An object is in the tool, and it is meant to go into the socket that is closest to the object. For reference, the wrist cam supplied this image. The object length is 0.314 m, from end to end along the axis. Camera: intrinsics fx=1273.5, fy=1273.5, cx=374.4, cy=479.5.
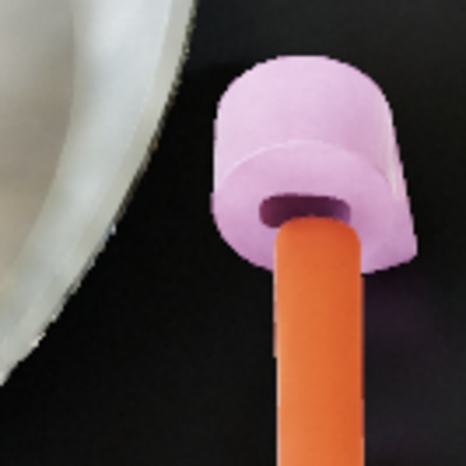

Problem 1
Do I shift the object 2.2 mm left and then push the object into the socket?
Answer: Not yet. Swing the object's tail end 3° towards the camera, pivoting on its leading end. Then make that move, and slide it straight in.
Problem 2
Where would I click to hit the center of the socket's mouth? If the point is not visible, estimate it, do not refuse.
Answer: [305, 213]
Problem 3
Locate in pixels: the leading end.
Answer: [317, 224]
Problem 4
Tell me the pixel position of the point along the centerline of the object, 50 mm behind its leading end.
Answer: [319, 448]
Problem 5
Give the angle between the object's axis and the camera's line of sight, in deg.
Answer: 49°
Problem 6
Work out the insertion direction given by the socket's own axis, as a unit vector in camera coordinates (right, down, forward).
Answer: [-0.04, -0.84, 0.55]
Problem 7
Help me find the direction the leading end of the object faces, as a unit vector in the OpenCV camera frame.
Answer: [-0.03, -0.87, 0.50]
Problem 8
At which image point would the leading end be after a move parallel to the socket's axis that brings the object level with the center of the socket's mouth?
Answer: [317, 213]
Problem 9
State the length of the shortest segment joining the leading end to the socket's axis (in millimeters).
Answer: 2.2 mm
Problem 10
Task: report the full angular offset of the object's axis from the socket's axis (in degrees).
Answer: 3°
